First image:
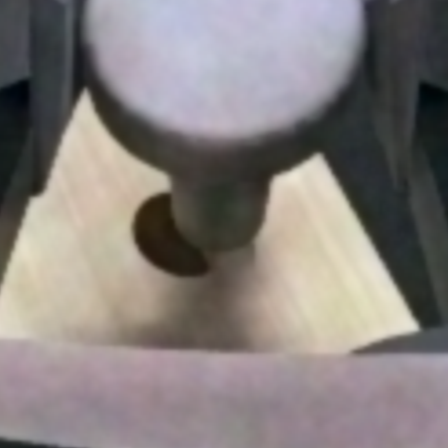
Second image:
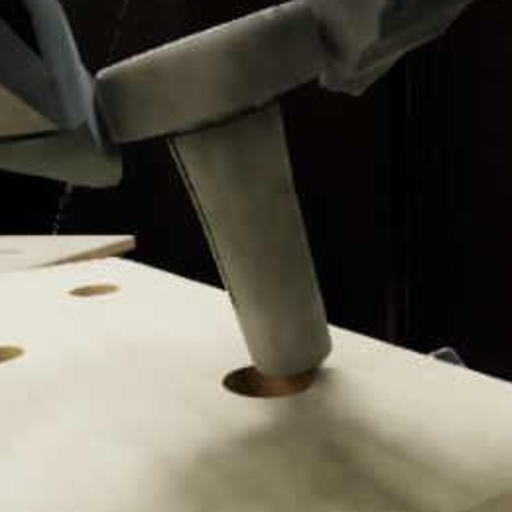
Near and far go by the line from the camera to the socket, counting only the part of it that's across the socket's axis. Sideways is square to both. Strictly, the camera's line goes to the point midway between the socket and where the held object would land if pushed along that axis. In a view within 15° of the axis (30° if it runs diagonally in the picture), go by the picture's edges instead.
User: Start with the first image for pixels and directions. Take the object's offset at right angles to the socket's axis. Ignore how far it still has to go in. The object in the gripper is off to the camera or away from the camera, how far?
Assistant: Away from the camera, 5 mm.

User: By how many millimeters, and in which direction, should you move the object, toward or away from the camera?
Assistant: 5 mm toward the camera

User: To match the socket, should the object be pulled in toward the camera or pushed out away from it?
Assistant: Pulled in

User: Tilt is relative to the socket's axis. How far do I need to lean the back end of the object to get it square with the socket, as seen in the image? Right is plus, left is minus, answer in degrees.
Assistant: 11°

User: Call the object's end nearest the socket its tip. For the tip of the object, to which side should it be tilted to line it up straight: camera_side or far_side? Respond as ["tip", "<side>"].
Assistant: ["tip", "camera_side"]

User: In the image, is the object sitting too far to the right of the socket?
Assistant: Yes

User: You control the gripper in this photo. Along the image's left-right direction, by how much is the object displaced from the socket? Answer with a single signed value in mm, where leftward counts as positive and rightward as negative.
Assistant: -4 mm

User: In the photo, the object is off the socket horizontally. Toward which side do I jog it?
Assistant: The left side
